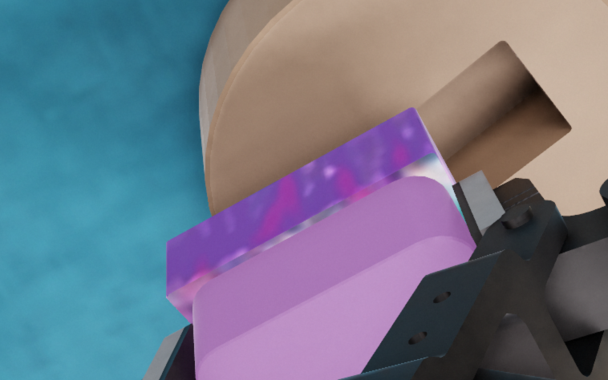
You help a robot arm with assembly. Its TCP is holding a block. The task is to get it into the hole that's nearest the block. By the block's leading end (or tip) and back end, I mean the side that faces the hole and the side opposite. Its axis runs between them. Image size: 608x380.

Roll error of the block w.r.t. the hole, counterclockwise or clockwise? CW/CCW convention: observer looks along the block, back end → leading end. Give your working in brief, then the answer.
Across its leading end, its midline runs from [203, 288] to [443, 159]
Matched to the hole, that would run from [220, 303] to [429, 139]
So it's rolled about 12° clockwise
Answer: Clockwise
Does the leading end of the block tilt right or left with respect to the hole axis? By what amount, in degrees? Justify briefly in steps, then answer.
Leading end at [320, 225]
30 mm back along its center line: [342, 312]
If it were straight, that would be at [343, 310]
The difference has a component of 1.6 px left
At about 5.05 px/mm, that's 1.6 / 5.05 = 0.3 mm
Its back end leans asin(0.3 / 30) = 1° that way, so its leading end points right
Answer: Right, 1 degree
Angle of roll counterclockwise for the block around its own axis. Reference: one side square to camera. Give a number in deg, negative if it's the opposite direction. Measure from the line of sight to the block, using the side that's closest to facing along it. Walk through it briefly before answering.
Across its leading end, its midline runs from [203, 288] to [443, 159]
Square to the camera, that would run from [185, 258] to [454, 191]
So it's rolled about 17° counterclockwise
Answer: +17
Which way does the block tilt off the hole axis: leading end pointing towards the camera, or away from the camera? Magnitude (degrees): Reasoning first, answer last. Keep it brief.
If it were straight, the block would be seen about 36° from end-on
It's seen about 36° from end-on
Its back end leans 36 - 36 = 0°
Answer: 0 degrees
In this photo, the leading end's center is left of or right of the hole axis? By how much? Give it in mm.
Left, 29.4 mm
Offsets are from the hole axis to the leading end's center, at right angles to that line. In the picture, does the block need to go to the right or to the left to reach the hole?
It needs to go to the right.
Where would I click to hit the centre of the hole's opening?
[434, 168]
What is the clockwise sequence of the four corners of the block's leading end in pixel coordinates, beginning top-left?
[163, 243], [413, 105], [470, 208], [239, 329]
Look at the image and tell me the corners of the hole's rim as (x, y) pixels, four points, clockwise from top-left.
[293, 208], [503, 38], [573, 129], [375, 279]
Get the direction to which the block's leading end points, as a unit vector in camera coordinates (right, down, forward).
[-0.18, -0.59, 0.79]
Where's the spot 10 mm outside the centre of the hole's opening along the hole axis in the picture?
[445, 190]
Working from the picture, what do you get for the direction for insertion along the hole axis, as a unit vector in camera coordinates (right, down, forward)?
[-0.19, -0.58, 0.80]
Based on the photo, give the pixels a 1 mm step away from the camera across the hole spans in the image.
3.4
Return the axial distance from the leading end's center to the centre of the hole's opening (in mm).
15.7 mm
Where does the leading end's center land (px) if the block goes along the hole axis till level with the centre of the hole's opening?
[310, 188]
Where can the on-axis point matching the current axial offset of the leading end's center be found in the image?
[451, 203]
